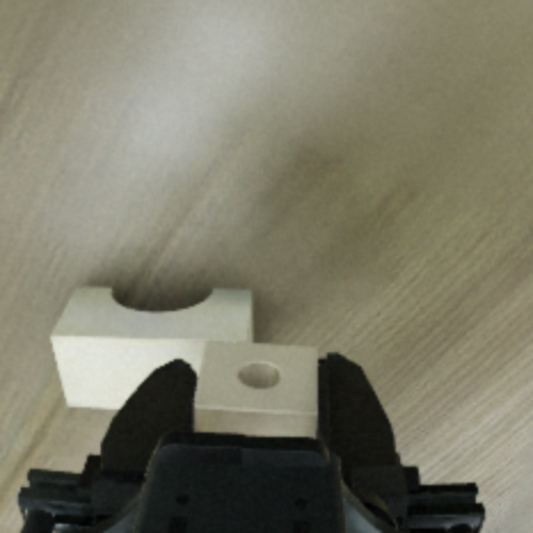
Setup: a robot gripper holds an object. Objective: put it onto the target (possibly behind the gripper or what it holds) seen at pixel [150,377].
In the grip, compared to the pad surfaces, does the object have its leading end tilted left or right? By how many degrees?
0°

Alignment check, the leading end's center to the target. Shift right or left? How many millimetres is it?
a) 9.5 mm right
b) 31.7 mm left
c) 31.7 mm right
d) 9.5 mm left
b

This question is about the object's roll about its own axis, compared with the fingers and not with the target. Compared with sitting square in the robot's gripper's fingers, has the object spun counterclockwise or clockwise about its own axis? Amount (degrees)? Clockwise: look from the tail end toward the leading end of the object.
Clockwise, 3°

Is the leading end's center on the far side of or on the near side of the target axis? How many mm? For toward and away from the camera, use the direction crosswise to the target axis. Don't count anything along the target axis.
Near side, 14.9 mm

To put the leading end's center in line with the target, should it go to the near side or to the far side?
Far side

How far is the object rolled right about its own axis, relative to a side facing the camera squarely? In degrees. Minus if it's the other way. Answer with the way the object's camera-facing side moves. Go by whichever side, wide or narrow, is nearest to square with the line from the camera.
0

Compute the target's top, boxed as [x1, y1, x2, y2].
[49, 335, 248, 415]

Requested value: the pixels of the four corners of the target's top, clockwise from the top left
x=49, y=335, x=247, y=341, x=248, y=415, x=67, y=406

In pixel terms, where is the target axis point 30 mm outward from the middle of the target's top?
x=130, y=446

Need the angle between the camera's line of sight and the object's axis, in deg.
37°

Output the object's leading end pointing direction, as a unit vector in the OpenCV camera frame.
[0.07, -0.48, 0.87]

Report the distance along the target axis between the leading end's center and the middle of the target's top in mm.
11.2 mm

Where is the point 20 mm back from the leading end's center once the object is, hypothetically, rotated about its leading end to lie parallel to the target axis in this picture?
x=255, y=434

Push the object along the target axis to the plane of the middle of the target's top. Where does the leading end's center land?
x=260, y=359
